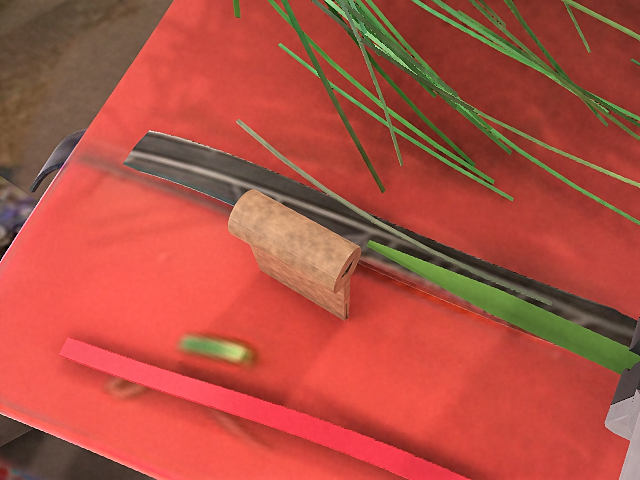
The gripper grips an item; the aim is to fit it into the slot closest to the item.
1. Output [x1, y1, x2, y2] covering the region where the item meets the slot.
[310, 170, 440, 300]
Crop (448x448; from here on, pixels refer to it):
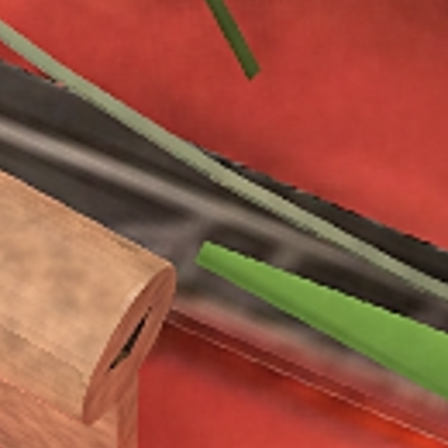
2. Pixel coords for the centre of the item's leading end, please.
(199, 252)
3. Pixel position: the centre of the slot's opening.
(129, 346)
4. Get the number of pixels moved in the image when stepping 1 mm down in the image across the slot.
12.2
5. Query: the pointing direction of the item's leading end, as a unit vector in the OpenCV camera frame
[-0.87, -0.41, 0.27]
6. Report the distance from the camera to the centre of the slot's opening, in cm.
15.4 cm
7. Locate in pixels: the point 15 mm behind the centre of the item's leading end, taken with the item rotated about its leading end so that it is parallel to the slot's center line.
(360, 339)
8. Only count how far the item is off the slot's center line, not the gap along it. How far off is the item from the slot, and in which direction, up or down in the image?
9.5 mm up
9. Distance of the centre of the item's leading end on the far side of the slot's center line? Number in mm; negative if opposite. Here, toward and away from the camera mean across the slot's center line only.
1.6
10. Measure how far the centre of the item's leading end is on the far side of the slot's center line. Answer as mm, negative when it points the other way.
1.6
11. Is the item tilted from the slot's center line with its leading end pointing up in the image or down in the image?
down
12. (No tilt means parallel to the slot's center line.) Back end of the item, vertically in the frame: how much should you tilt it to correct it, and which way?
3.9°, down
